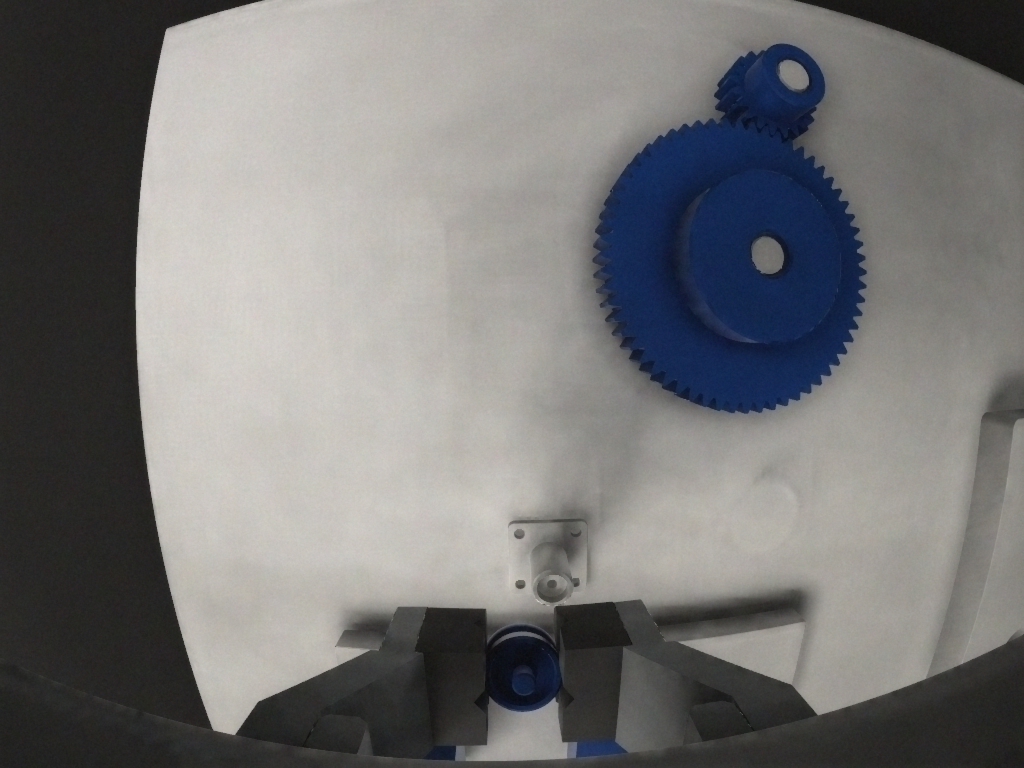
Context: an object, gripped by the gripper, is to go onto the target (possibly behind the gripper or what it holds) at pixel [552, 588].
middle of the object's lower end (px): [520, 658]
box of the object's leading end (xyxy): [482, 622, 558, 694]
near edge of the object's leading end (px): [516, 622]
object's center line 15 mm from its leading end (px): [523, 675]
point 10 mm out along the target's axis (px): [556, 613]
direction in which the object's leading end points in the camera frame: [-0.01, 0.33, 0.94]

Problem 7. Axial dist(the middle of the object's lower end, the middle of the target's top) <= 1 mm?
no
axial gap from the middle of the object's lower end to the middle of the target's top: 12.3 mm
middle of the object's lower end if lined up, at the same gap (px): [557, 620]
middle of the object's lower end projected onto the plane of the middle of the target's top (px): [519, 624]

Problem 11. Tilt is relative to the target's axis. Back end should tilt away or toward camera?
away

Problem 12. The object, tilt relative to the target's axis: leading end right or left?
left

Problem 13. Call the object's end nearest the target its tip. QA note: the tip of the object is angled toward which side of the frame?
Left

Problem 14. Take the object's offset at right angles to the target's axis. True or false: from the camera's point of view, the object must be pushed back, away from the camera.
False

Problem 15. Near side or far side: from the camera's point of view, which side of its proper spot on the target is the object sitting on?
Far side
